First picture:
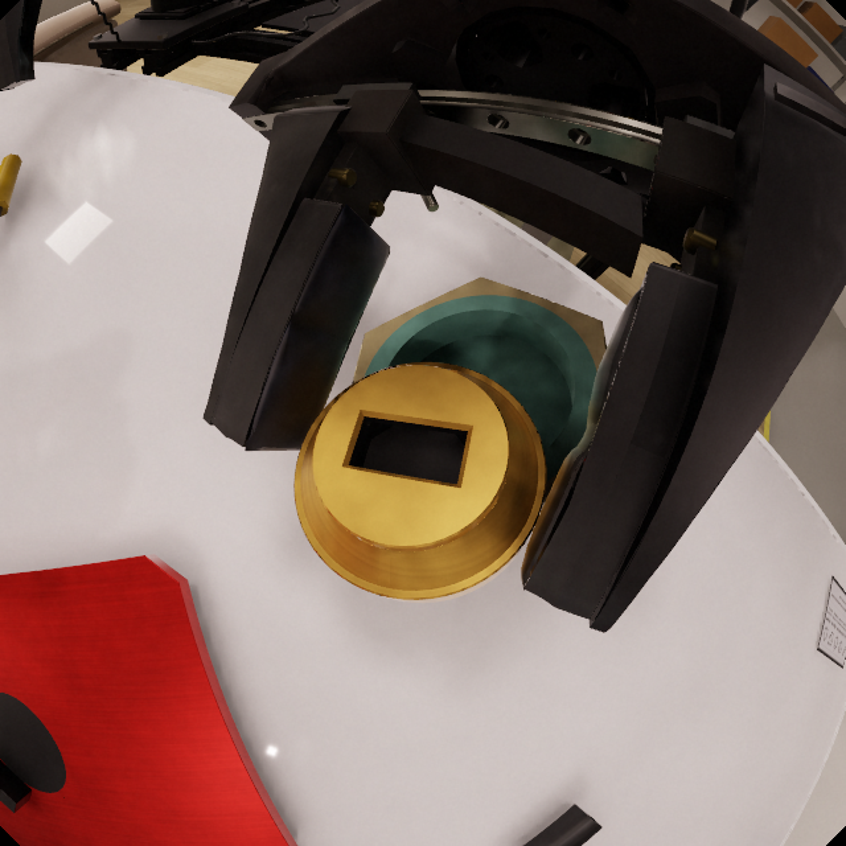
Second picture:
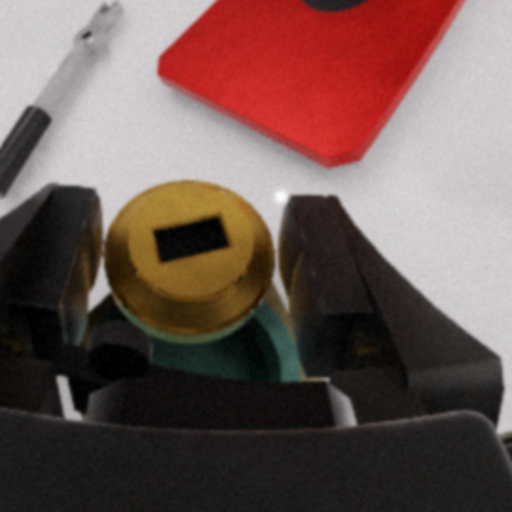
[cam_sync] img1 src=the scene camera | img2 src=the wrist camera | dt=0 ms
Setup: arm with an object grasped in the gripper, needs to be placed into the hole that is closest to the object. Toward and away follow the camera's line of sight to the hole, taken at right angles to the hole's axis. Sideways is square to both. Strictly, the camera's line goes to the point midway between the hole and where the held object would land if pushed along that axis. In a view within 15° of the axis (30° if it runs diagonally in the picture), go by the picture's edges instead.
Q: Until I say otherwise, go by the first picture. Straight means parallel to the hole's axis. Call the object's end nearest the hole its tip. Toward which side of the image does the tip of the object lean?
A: Left
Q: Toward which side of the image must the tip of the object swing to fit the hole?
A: Right
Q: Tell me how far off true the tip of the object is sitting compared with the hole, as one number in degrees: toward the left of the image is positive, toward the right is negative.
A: 7°
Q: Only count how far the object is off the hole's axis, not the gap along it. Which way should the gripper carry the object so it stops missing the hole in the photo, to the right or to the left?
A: It should carry it to the right.
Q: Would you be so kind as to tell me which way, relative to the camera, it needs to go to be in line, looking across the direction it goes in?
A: Away from the camera
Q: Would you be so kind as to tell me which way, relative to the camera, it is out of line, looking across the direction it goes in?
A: Toward the camera
